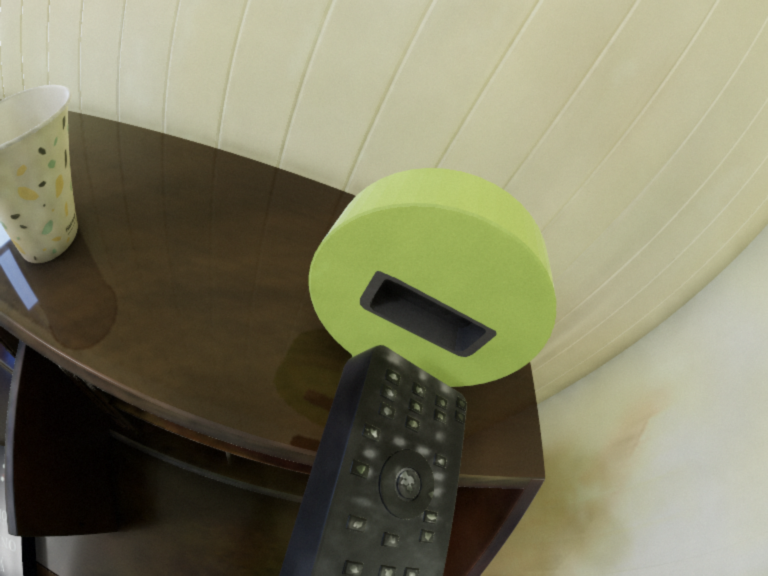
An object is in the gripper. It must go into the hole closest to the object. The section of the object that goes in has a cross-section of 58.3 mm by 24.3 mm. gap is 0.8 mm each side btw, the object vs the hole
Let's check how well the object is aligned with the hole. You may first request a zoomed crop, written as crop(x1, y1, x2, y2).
crop(160, 116, 620, 576)
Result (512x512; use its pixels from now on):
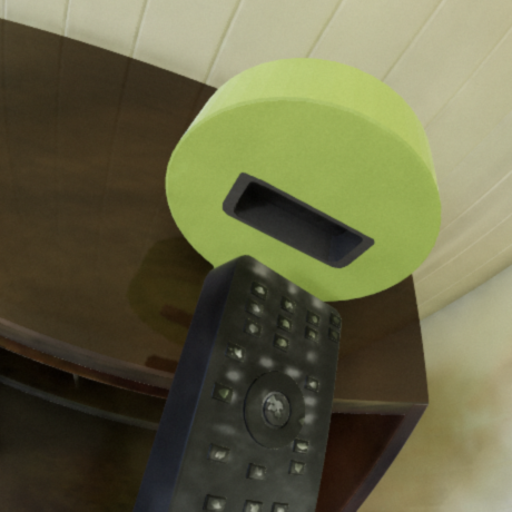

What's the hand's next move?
Swing the object's rear end 3° to the left and 3° toward the viewer, pivoting on its leading end. Roll it 17° anticlockwise, as seen from its rear end. Move the object 1 mm to the right and 1 mm toward the viewer. Then push it straight in.
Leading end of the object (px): [278, 291]
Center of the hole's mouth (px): [297, 226]
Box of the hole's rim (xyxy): [230, 179, 365, 264]
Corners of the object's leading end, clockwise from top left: [210, 268], [245, 250], [340, 310], [303, 321]
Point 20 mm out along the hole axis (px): [289, 259]
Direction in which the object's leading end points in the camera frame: [0.20, -0.71, 0.67]
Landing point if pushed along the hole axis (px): [294, 226]
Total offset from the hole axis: 2 mm
